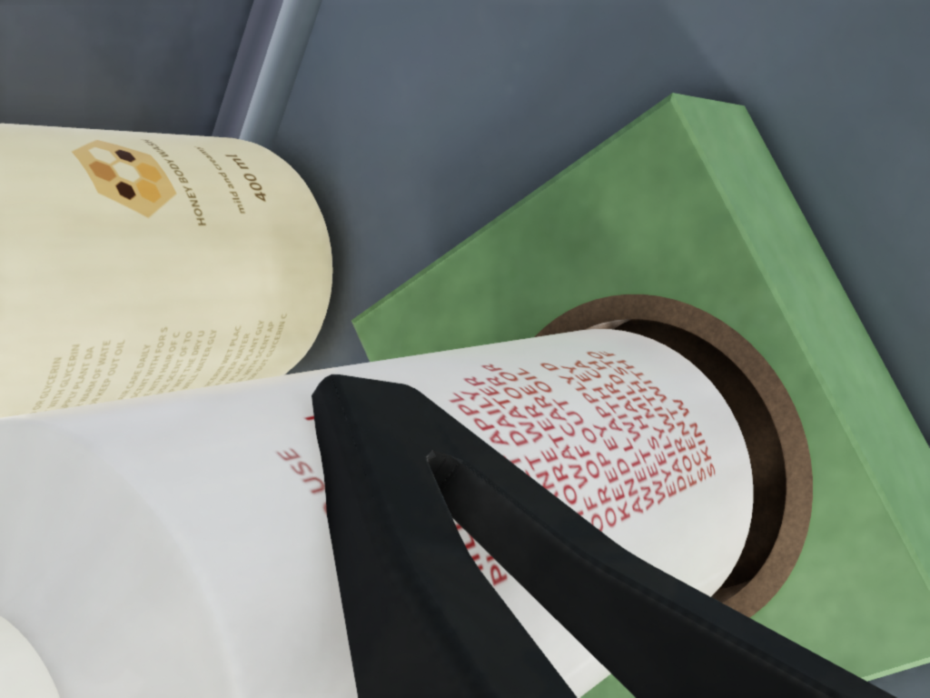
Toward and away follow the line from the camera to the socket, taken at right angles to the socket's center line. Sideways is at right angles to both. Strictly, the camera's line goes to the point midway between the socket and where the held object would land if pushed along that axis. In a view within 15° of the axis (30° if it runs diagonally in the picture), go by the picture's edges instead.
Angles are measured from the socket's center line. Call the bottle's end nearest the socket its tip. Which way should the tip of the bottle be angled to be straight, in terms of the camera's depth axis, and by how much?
Toward the camera, 3.3°
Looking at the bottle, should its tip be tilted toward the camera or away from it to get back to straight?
toward
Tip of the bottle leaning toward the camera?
No
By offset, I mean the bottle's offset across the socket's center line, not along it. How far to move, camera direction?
3 mm toward the camera.
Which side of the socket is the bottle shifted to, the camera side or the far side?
The far side, 3 mm.
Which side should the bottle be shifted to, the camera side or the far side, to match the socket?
The camera side, 3 mm.
